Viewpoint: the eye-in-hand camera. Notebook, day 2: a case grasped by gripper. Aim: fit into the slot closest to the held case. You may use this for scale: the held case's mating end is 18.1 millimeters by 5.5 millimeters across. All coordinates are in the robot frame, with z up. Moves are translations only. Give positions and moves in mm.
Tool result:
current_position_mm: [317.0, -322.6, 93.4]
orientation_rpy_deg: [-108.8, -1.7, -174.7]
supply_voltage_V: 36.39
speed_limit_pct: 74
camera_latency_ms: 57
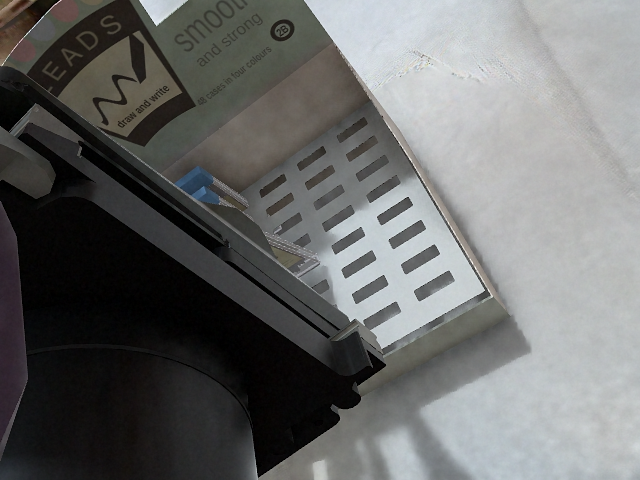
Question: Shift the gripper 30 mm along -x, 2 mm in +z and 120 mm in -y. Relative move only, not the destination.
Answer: [-30.0, -120.0, 2.0]
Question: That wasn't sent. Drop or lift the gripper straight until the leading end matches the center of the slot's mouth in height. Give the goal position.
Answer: [317.0, -322.6, 88.2]
